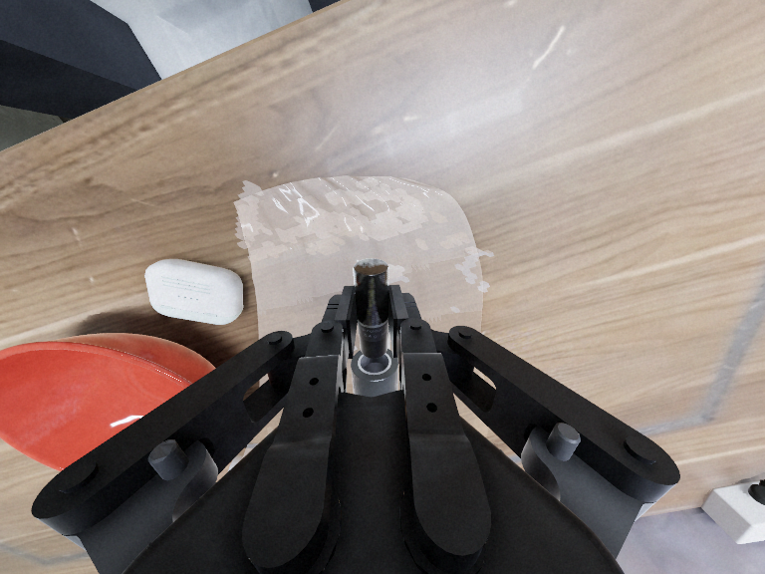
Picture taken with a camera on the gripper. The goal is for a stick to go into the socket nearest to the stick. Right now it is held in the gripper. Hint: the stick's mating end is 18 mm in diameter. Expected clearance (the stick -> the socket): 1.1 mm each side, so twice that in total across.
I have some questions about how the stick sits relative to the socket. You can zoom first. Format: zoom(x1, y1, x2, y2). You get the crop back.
zoom(310, 250, 480, 420)
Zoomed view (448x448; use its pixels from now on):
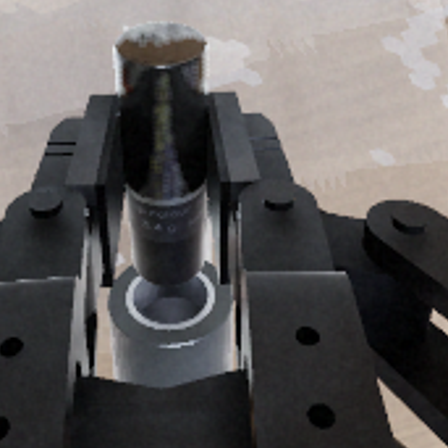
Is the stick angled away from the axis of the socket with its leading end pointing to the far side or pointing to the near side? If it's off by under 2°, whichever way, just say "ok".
far side
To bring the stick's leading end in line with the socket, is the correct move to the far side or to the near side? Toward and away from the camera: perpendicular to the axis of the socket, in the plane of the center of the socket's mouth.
far side
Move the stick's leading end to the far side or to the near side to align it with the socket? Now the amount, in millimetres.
4.3 mm to the far side
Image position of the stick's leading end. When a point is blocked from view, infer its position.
[168, 259]
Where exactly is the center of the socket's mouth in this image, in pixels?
[170, 295]
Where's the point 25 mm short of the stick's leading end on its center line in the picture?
[166, 184]
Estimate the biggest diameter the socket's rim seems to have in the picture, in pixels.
76
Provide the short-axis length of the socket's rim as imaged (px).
55
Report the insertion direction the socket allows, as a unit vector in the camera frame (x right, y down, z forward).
[0.01, 0.90, 0.43]
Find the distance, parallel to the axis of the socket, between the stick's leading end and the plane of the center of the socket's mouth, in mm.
15.9 mm
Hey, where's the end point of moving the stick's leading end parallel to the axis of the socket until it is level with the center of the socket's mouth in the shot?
[170, 307]
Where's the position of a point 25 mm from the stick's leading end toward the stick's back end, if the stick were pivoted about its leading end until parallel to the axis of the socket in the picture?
[165, 174]
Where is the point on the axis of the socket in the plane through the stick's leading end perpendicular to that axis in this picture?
[168, 247]
